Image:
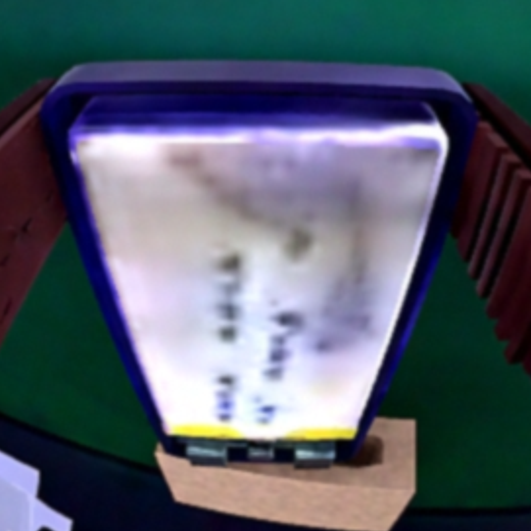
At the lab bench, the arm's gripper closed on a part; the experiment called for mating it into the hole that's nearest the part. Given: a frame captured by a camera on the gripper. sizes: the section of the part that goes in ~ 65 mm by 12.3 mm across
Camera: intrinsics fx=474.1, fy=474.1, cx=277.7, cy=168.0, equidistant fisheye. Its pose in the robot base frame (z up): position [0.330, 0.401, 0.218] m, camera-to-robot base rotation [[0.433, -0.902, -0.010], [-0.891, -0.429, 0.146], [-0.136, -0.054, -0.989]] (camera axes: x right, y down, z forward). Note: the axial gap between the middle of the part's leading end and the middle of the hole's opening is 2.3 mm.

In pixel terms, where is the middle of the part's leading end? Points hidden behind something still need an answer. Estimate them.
x=260, y=454
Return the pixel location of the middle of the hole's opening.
x=291, y=442
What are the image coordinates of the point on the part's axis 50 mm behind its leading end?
x=259, y=392
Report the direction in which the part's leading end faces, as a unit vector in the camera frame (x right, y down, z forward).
[-0.02, 0.81, 0.58]
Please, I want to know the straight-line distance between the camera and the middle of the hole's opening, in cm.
18.1 cm
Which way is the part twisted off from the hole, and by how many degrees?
Counterclockwise, 10°
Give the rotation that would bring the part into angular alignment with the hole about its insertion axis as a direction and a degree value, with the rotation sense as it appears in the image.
clockwise 10 deg
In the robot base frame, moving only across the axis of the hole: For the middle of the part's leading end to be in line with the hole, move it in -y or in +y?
-y
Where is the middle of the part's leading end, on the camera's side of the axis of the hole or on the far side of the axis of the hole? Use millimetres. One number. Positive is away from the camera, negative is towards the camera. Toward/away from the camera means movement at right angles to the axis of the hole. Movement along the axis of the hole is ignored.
-6.3
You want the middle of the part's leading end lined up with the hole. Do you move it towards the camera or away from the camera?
away
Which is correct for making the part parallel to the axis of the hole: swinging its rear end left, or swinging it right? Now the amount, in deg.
left, 1°
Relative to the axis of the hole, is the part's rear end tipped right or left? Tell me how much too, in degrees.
right, 1°
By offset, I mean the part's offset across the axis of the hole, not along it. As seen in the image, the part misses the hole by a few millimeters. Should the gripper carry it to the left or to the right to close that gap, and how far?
To the right, 10.7 mm
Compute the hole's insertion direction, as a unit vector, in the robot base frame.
[-0.80, -0.29, -0.53]
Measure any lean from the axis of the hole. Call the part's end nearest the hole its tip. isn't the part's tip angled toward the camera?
no
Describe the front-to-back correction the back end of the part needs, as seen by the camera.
Leaning away from the camera
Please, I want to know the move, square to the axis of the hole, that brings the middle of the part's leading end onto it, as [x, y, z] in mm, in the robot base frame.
[7.2, -7.7, -6.6]
